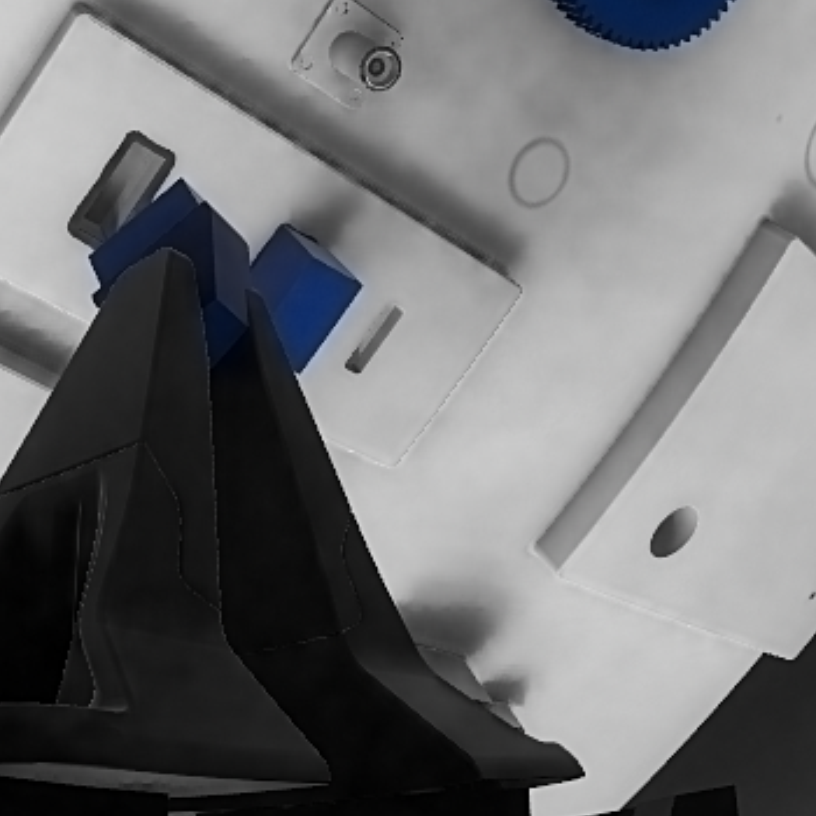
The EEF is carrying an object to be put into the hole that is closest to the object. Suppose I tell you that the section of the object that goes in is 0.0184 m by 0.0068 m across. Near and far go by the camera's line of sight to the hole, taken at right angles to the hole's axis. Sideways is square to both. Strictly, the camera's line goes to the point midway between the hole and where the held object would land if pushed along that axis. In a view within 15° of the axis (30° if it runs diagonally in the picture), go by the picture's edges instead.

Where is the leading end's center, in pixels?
[147, 229]
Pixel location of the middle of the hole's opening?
[121, 194]
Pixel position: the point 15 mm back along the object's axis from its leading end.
[179, 288]
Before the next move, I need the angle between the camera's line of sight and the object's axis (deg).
38
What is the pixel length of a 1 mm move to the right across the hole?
5.5
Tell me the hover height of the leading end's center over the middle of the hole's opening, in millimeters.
35.1
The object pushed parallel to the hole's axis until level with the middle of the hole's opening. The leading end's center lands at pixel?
[104, 158]
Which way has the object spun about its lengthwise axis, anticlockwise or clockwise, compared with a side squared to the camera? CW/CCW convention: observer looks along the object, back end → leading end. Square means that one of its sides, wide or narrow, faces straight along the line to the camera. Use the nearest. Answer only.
Anticlockwise
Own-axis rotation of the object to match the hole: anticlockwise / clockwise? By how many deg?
15° anticlockwise
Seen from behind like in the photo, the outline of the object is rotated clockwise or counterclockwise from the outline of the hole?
clockwise
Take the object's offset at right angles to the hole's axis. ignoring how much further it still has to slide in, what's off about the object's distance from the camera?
it's too close
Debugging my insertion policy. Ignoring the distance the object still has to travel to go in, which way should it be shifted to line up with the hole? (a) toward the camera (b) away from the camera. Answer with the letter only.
b
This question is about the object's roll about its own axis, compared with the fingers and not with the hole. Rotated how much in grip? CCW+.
-13°
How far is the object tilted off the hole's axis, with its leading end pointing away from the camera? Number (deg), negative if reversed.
-13
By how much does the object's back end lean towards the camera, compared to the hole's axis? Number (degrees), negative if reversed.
-13
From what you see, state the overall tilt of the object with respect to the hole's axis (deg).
13
